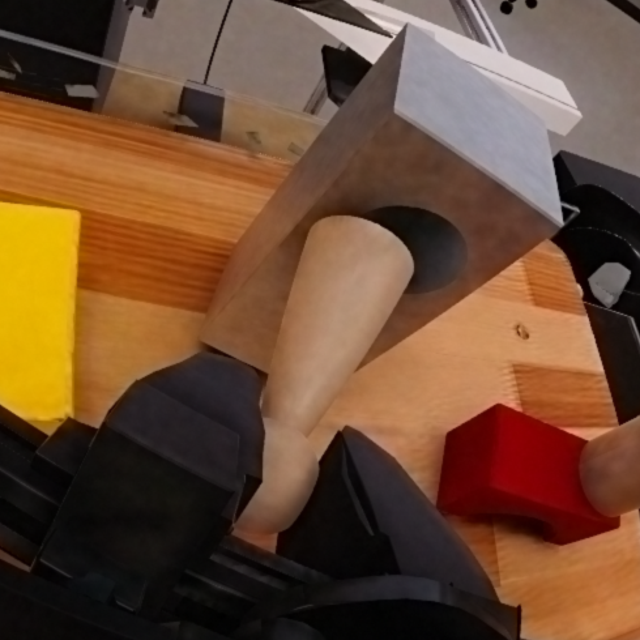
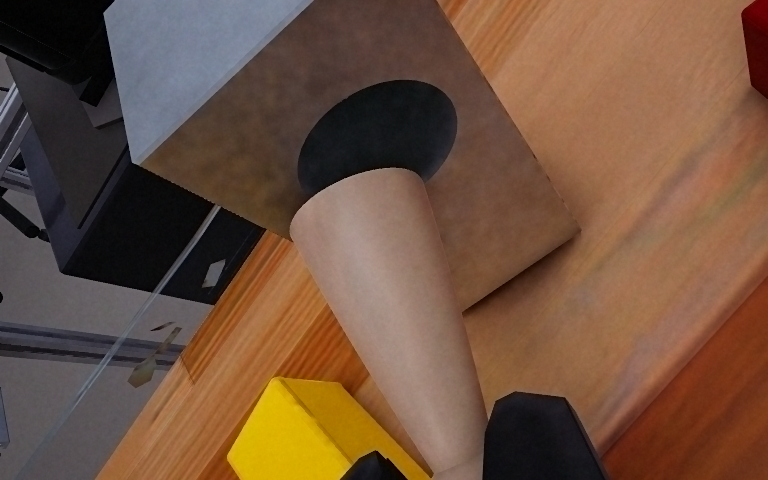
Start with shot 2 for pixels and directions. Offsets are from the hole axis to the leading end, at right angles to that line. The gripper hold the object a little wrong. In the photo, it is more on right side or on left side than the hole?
Left side
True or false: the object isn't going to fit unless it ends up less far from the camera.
True
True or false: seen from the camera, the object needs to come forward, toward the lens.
True
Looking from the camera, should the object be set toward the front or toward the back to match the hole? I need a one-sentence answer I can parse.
It should be set toward the front.
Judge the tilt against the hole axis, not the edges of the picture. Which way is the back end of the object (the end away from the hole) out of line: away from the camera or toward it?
Away from the camera
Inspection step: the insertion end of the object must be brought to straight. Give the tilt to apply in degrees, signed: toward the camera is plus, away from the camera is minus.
-10.7°
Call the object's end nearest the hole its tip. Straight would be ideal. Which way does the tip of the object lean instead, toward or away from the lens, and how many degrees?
Toward the lens, 10.7°
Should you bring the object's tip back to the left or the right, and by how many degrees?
The left, 3.5°
